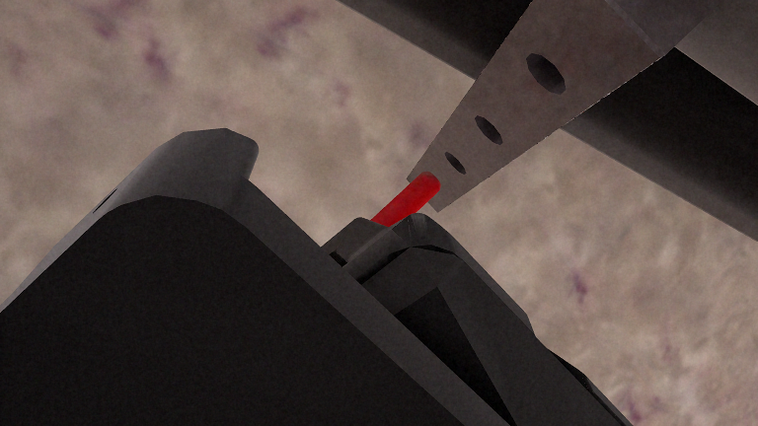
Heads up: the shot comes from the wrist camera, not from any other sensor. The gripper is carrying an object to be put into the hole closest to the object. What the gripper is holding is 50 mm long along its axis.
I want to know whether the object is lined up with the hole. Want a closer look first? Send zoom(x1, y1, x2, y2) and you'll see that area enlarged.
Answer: zoom(380, 80, 570, 270)
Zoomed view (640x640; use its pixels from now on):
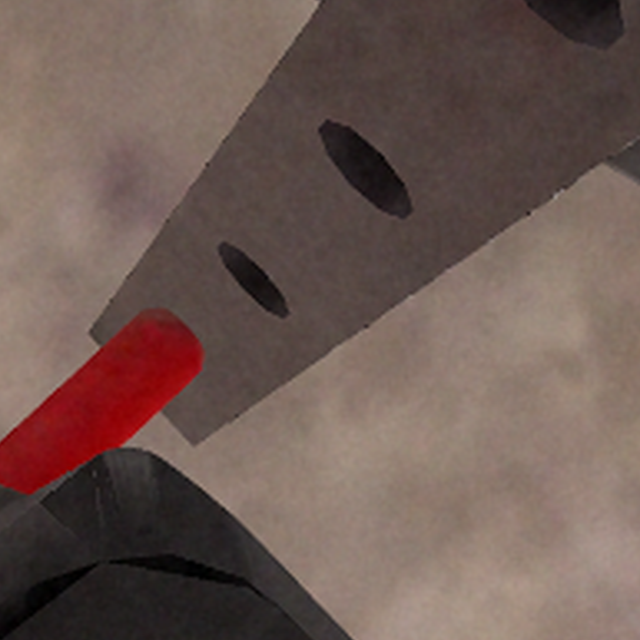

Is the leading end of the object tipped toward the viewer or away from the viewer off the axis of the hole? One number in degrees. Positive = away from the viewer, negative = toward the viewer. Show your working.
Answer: If it were straight, the object would be seen about 77° from end-on
It's seen about 76° from end-on
Its back end leans 77 - 76 = 1° toward the viewer, so its leading end points away from the viewer
Answer: 1

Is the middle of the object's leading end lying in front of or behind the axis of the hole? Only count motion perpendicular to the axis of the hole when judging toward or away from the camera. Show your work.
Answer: Leading end at [186, 327], hole at [365, 169]
Gap along the axis ≈ 16.7 mm
Pushed straight in, it lands at [354, 172]
Its miss has a component of 10.0 px away from the viewer
Scale that way ≈ 4.72 px/mm
Offset = 10.0 / 4.72 = 2.1 mm
Answer: Behind

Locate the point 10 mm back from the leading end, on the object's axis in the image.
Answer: [84, 422]

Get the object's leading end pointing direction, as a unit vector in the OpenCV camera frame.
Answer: [0.73, -0.67, 0.15]

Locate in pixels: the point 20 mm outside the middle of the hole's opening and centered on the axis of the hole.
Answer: [161, 357]

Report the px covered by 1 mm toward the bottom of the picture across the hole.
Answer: 14.1

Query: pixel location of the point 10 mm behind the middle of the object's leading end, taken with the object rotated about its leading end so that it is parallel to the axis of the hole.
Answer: [84, 422]

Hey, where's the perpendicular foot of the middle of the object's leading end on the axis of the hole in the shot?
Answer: [195, 326]
